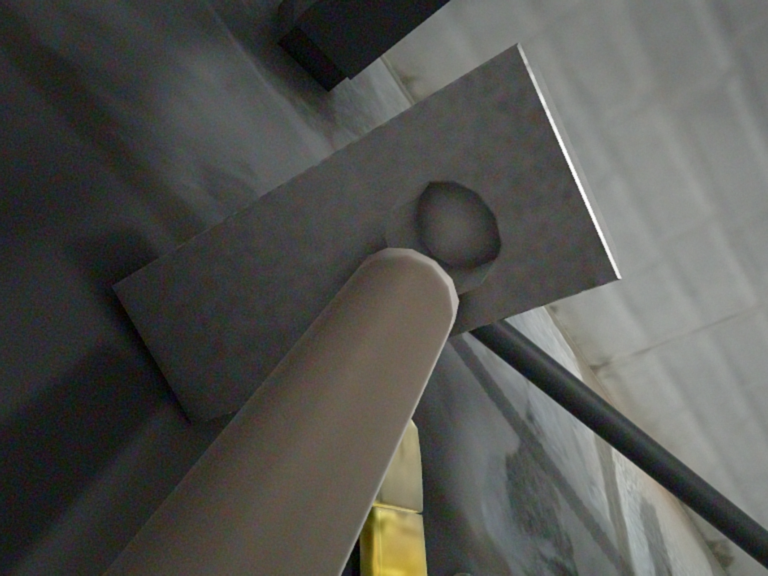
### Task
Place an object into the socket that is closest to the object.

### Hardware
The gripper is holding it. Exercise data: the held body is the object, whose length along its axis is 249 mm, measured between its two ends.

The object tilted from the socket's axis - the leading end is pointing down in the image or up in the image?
Up

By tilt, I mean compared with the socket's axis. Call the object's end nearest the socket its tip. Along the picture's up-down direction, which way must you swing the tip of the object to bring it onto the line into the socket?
Downward

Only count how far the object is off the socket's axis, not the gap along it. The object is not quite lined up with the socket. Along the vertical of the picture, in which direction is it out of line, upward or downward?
Downward

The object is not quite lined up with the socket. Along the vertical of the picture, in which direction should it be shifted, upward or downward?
Upward

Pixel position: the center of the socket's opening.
(440, 240)

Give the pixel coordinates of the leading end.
(405, 295)

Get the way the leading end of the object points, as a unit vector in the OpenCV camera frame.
[0.34, -0.53, 0.78]

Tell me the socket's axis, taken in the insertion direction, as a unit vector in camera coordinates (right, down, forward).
[0.35, -0.31, 0.88]

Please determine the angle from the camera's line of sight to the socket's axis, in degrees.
20 deg

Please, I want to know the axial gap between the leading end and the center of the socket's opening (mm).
3 mm

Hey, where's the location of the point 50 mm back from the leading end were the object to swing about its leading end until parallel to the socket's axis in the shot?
(301, 402)

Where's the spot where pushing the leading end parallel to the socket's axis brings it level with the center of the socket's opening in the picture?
(410, 290)
